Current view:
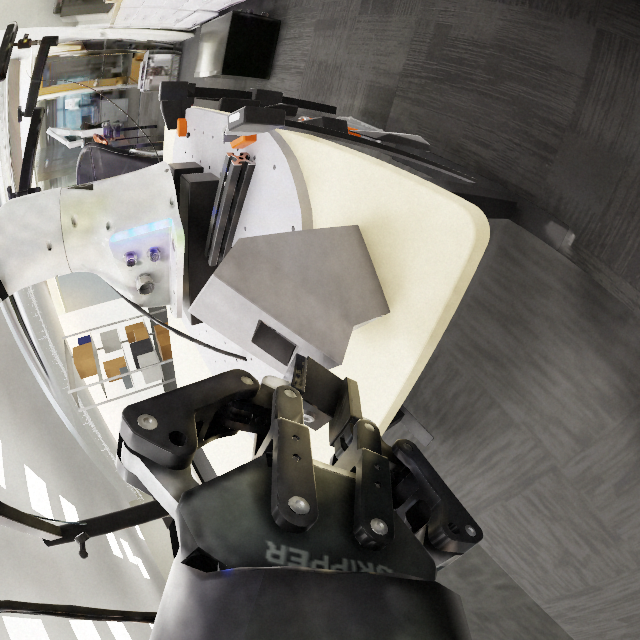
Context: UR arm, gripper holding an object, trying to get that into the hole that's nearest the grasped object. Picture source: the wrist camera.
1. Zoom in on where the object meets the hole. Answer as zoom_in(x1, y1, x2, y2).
zoom_in(220, 280, 460, 520)
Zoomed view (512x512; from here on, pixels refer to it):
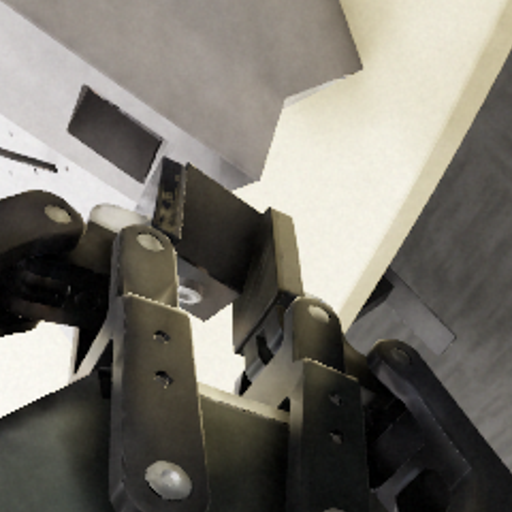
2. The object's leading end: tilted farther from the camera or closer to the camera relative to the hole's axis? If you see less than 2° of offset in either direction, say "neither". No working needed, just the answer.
Farther
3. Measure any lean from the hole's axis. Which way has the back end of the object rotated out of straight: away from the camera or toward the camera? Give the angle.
Toward the camera, 7°
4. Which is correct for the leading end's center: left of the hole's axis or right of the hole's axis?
Right
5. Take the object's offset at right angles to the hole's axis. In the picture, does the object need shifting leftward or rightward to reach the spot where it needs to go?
It needs shifting leftward.
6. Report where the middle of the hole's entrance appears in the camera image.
(115, 138)
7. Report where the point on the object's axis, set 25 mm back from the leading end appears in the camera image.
(183, 287)
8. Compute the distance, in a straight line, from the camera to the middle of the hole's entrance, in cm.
19.5 cm
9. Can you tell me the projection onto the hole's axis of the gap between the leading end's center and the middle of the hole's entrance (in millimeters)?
11.1 mm
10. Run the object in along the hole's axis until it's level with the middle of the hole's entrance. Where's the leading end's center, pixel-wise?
(220, 174)
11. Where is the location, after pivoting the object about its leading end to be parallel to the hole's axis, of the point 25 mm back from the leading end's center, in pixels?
(179, 290)
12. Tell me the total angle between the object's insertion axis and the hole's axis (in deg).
7°
